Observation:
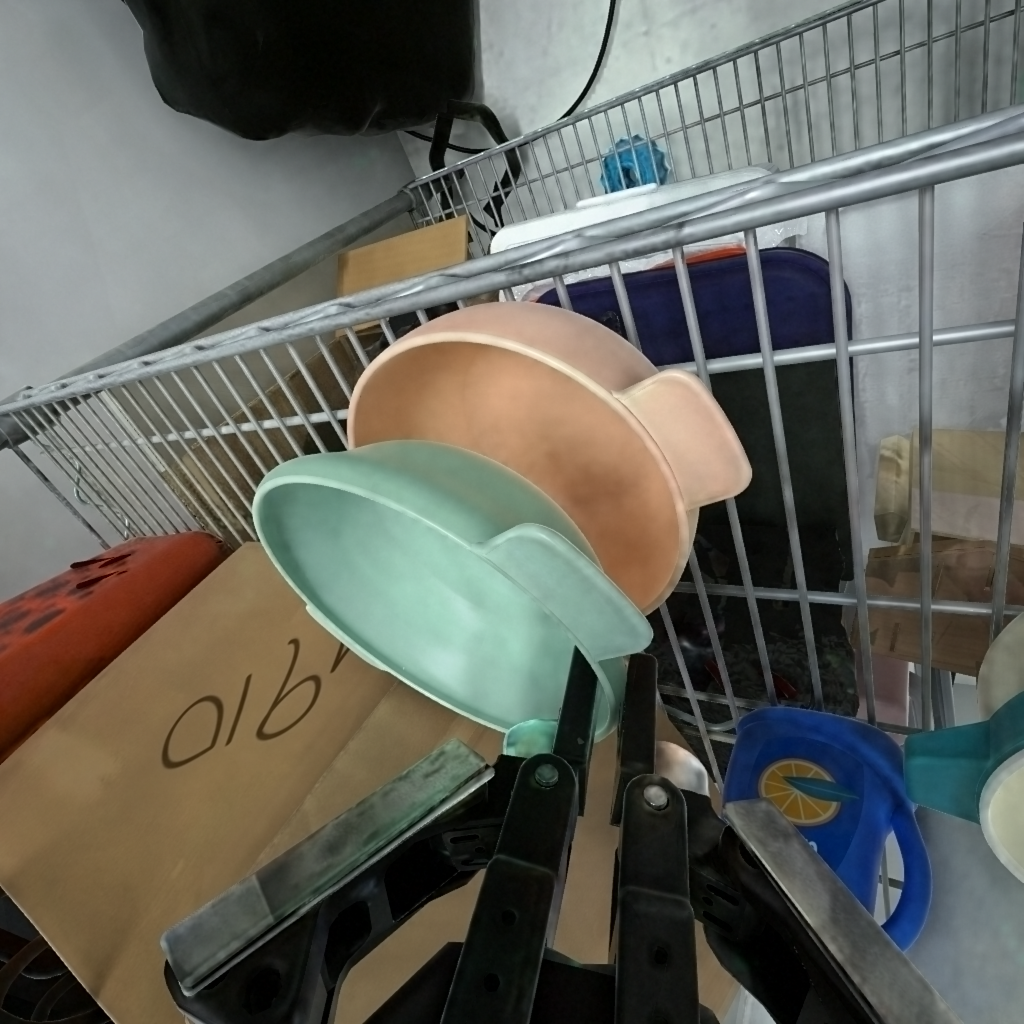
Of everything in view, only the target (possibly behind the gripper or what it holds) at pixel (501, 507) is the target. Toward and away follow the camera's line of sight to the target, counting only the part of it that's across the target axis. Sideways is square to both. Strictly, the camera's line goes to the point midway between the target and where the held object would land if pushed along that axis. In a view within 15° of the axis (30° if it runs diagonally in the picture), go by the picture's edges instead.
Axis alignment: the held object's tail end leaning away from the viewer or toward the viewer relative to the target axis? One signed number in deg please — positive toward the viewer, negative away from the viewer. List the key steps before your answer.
If it were straight, the held object would be seen about 53° from end-on
It's seen about 61° from end-on
Its tail end leans 61 - 53 = 8° away from the viewer, so its leading end points toward the viewer
=> -8

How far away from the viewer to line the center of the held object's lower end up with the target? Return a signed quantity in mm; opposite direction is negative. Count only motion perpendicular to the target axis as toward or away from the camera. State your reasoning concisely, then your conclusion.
Leading end at (487, 535), target at (501, 507)
Gap along the axis ≈ 8.2 mm
Pushed straight in, it lands at (498, 518)
Its miss has a component of 10.7 px away from the viewer
Scale that way ≈ 1.94 px/mm
Offset = 10.7 / 1.94 = 5.5 mm
=> -5.5

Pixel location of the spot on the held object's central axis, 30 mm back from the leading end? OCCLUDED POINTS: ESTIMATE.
(436, 608)

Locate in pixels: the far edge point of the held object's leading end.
(456, 576)

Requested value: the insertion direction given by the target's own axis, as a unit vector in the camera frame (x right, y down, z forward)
[0.44, -0.63, 0.64]

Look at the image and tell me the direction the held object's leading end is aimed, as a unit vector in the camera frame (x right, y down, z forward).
[0.47, -0.70, 0.53]

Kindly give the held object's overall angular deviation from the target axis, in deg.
8 deg
